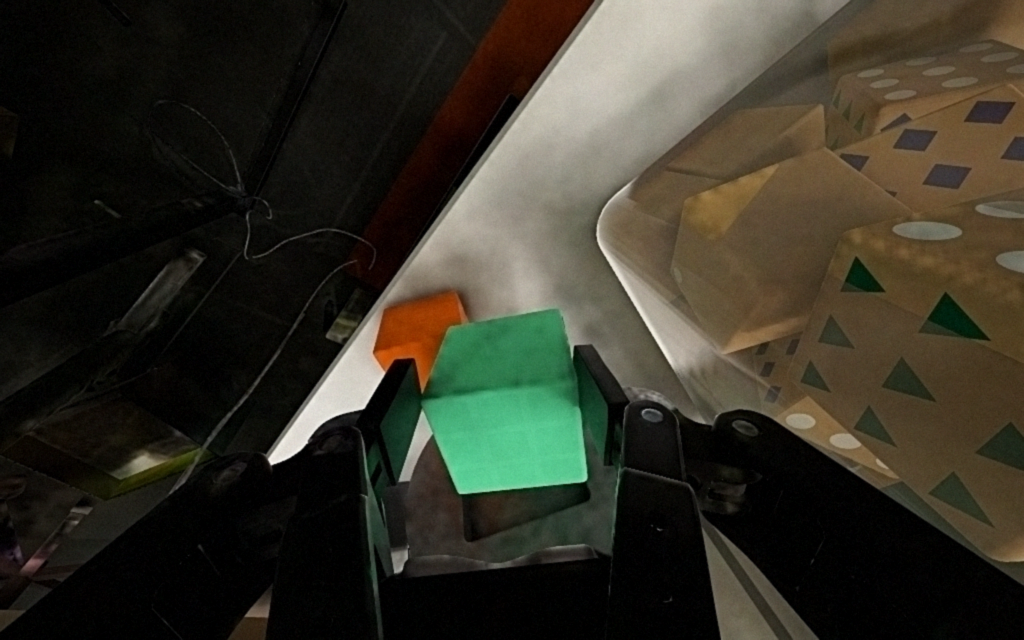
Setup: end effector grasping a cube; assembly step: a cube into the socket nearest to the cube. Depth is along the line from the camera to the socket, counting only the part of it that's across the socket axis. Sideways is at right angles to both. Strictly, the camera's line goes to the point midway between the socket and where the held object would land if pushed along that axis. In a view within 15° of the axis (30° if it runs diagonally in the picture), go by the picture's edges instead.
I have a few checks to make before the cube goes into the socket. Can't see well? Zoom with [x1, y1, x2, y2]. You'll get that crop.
[340, 250, 690, 600]
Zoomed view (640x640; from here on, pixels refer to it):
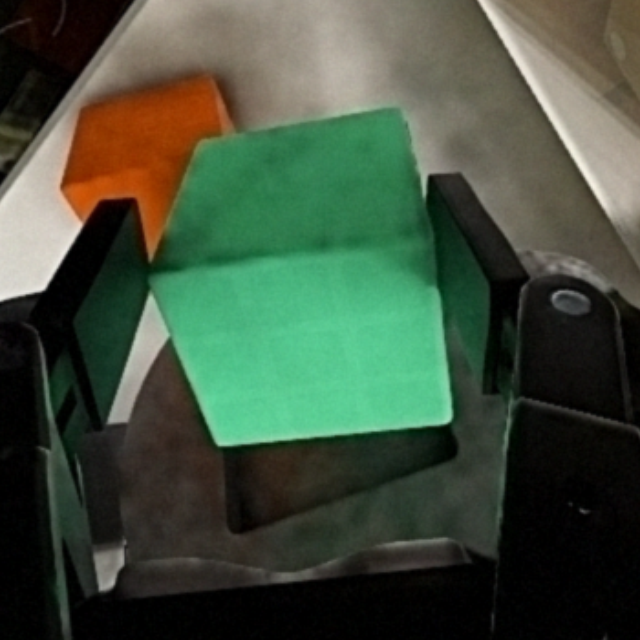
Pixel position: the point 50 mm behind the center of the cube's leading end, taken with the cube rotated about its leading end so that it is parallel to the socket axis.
[278, 225]
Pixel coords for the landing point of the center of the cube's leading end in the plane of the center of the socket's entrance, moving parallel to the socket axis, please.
[346, 380]
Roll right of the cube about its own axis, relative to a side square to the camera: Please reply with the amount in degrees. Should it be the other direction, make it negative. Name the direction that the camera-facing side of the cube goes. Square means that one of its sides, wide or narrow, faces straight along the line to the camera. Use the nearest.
-14
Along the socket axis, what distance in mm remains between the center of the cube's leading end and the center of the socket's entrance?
18 mm
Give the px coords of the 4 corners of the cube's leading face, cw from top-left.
[245, 289], [421, 265], [453, 427], [215, 450]
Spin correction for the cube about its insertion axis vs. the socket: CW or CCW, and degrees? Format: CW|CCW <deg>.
CCW 12
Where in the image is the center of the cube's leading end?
[331, 346]
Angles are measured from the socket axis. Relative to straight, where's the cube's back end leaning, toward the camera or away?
It's leaning away from the camera.
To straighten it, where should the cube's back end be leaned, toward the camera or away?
It should be leaned toward the camera.
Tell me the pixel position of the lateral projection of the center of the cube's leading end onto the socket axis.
[306, 358]
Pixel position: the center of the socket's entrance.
[322, 391]
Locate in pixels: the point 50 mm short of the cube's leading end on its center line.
[290, 210]
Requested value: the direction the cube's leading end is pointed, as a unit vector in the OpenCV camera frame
[0.21, 0.85, 0.48]
